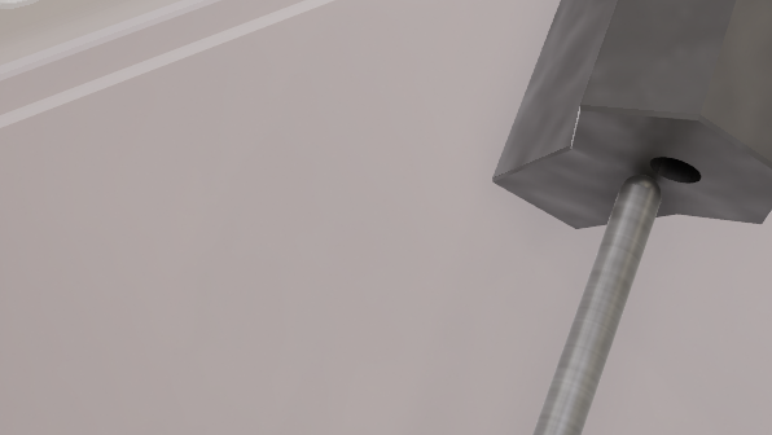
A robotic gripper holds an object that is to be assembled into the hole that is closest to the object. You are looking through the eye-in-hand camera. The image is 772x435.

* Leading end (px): (646, 177)
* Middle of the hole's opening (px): (675, 170)
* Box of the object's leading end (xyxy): [628, 167, 665, 187]
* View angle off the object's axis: 67 degrees
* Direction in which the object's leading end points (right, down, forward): [0.30, -0.87, 0.40]
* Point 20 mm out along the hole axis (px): (623, 333)
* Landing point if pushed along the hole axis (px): (646, 176)

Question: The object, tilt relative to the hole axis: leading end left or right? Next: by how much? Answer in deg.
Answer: Right, 1 degree

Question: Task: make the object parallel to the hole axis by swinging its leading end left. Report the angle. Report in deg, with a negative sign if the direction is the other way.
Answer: 1

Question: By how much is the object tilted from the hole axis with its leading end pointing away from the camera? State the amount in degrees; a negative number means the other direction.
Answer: 0

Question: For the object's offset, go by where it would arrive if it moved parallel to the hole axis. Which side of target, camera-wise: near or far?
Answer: Far.
